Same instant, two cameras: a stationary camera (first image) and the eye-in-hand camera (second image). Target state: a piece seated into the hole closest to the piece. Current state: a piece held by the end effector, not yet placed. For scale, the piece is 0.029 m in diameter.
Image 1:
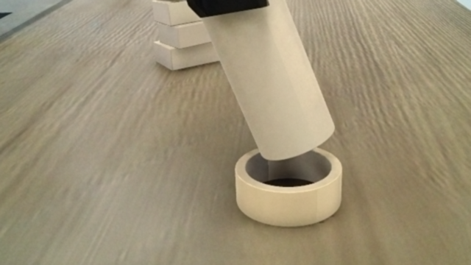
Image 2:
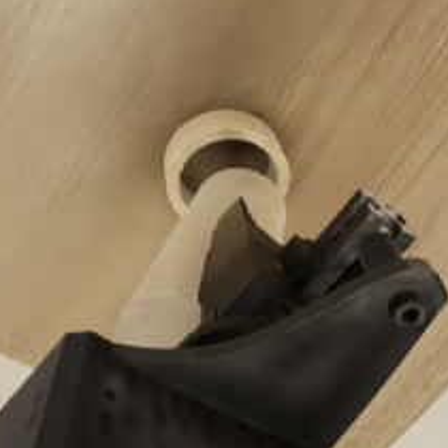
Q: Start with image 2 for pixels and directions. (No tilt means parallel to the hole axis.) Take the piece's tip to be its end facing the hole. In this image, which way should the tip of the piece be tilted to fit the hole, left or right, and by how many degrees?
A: Left, 12 degrees
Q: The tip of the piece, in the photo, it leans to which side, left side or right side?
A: right
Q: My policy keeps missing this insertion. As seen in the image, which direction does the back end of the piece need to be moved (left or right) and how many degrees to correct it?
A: Right, 12 degrees
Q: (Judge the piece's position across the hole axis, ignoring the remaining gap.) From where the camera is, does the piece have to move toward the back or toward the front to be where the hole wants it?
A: front
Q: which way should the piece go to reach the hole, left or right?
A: left
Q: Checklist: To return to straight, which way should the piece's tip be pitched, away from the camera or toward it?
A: The tip should be pitched 17° toward the camera.
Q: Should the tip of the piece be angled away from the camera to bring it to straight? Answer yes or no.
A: no
